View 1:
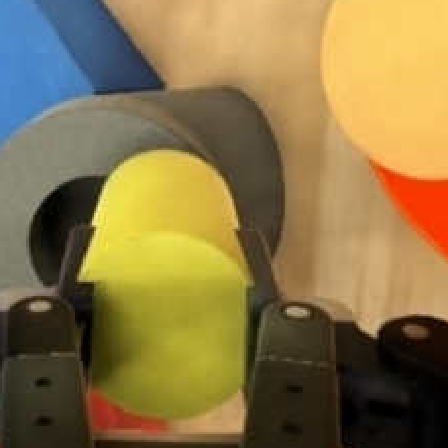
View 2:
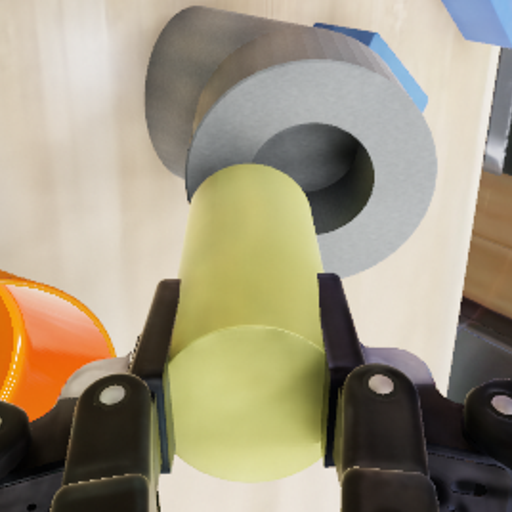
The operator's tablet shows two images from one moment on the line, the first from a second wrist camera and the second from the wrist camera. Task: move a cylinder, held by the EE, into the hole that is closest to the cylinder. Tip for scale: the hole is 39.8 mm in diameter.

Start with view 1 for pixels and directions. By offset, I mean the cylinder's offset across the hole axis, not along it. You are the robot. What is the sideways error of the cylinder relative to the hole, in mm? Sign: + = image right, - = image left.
+19.7 mm

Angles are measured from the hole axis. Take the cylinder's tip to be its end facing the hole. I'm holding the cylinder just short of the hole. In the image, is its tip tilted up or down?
Up

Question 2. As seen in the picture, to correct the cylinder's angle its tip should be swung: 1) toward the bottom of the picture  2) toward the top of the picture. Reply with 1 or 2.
1

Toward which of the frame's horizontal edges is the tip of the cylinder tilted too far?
Toward the top edge

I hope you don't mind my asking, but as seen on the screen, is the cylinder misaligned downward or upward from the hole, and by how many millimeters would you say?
Upward, 9.6 mm

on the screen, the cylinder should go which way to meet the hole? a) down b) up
a

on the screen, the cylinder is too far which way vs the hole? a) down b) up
b
